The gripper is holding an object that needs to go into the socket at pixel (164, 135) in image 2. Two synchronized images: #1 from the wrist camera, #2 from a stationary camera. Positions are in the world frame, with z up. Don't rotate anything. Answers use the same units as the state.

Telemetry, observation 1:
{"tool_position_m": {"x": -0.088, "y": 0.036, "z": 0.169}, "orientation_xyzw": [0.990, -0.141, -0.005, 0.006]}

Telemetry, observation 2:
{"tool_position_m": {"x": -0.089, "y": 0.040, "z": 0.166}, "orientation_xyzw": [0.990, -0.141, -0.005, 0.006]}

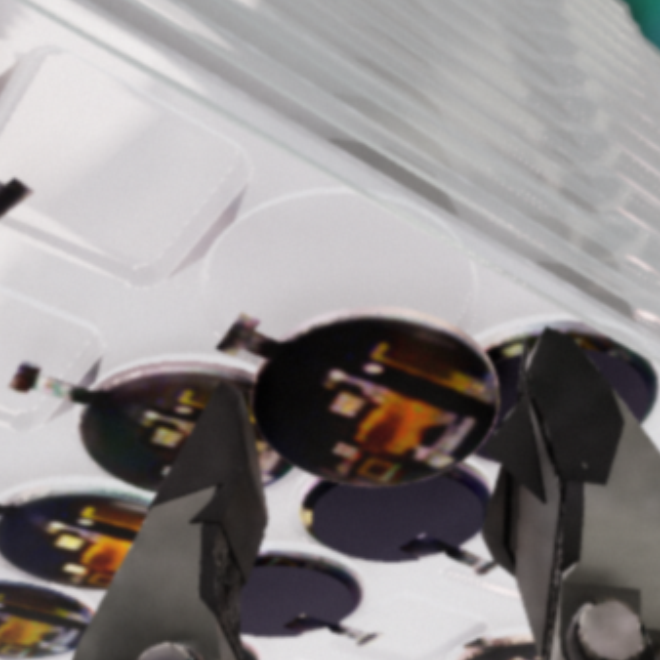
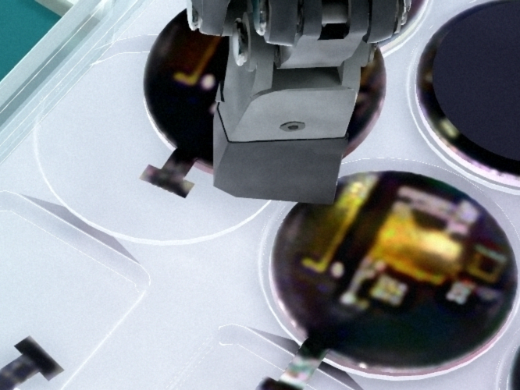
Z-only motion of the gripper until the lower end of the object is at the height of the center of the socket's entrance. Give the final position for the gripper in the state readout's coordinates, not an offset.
{"x": -0.089, "y": 0.040, "z": 0.159}
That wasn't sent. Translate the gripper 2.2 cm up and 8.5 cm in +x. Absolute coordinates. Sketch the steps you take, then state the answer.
Now at {"x": -0.089, "y": 0.040, "z": 0.166}
Move by {"x": 0.085, "y": 0.000, "z": 0.022}
x: -0.089 + 0.085 = -0.004
y: 0.040 + 0.000 = 0.040
z: 0.166 + 0.022 = 0.188
Answer: {"x": -0.004, "y": 0.040, "z": 0.188}
